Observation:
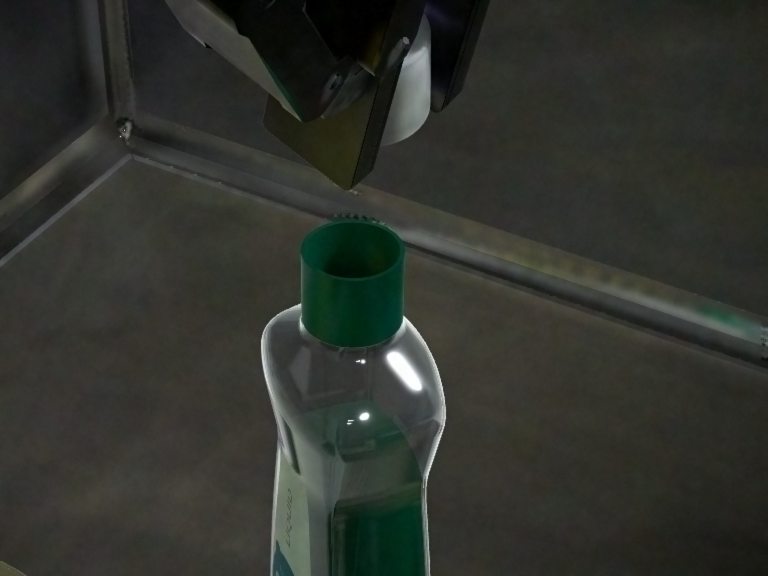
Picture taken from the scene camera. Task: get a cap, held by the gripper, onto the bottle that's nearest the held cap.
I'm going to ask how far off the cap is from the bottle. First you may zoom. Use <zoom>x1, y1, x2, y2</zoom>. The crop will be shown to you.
<zoom>110, 0, 490, 380</zoom>
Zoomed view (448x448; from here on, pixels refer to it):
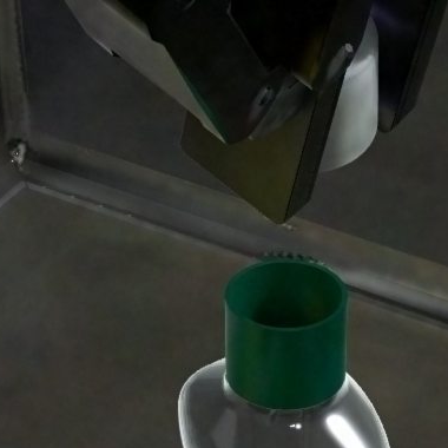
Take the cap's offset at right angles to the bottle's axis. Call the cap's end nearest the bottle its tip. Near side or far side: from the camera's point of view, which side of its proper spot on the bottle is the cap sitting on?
Far side
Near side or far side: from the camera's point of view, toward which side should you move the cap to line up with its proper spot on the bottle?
Near side
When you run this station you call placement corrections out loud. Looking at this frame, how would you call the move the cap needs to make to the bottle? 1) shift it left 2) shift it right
1
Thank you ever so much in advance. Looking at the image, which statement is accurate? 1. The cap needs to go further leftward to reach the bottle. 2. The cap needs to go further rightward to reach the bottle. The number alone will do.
1
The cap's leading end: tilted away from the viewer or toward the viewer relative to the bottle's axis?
away
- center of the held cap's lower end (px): [304, 122]
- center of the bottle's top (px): [286, 294]
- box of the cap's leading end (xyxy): [232, 72, 377, 174]
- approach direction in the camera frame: [-0.02, 0.80, 0.60]
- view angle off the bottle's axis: 54.1 deg
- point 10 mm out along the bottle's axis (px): [286, 244]
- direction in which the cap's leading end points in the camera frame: [0.01, 0.65, 0.76]
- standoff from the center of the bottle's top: 32 mm
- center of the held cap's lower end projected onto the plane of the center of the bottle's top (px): [302, 288]
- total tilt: 12.5 deg
